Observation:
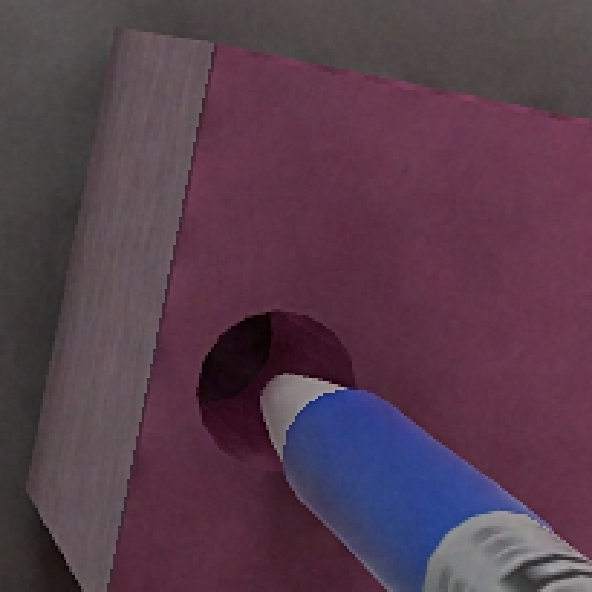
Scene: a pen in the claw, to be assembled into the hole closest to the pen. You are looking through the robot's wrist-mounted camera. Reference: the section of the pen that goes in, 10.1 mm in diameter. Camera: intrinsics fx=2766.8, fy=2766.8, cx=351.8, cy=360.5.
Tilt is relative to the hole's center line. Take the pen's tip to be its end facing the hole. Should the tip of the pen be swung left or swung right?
It should be swung right.
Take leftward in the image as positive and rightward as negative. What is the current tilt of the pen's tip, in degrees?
1.9°
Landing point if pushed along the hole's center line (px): (276, 392)
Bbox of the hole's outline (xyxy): [196, 309, 356, 471]
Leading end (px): (284, 398)
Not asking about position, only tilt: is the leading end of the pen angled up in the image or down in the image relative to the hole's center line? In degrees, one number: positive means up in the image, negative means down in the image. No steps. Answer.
+2.5
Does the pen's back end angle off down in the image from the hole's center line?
Yes
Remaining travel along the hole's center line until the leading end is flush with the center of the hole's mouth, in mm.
Unclear when looking along the axis: about 0 to 24 mm. A look from the side would help.
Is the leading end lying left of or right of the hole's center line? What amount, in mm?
0.0 mm
